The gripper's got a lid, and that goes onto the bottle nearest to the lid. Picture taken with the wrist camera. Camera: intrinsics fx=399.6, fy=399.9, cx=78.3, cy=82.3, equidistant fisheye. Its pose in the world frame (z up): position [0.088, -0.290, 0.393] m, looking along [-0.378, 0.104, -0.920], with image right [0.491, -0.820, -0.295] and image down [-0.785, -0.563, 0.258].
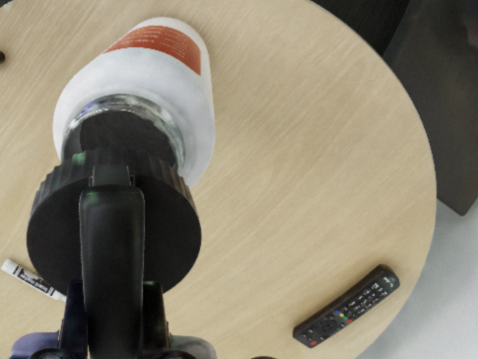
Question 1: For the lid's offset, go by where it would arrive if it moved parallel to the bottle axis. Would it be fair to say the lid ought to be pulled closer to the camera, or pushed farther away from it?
pulled
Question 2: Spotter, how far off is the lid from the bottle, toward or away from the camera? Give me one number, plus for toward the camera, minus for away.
-11.1 mm
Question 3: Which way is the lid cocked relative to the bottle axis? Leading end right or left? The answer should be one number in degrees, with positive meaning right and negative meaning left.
-13
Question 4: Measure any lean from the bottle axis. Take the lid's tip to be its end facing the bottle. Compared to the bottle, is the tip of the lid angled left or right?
Left.
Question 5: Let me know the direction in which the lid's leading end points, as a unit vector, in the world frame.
[-0.12, 0.20, -0.97]
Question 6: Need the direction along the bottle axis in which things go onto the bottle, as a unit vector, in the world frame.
[0.00, 0.00, -1.00]
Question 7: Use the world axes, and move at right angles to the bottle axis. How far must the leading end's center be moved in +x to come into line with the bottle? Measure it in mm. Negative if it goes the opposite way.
9.1
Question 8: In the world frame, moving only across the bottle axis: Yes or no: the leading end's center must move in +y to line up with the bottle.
yes
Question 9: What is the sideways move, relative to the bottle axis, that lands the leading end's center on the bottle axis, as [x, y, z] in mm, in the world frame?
[9.1, 9.6, 0.0]
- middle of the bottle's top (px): (117, 165)
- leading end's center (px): (113, 217)
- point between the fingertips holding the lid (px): (115, 304)
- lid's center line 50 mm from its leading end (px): (113, 303)
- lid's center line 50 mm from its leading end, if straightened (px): (78, 299)
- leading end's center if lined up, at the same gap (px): (105, 191)
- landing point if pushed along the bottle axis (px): (124, 190)
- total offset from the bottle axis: 13.3 mm
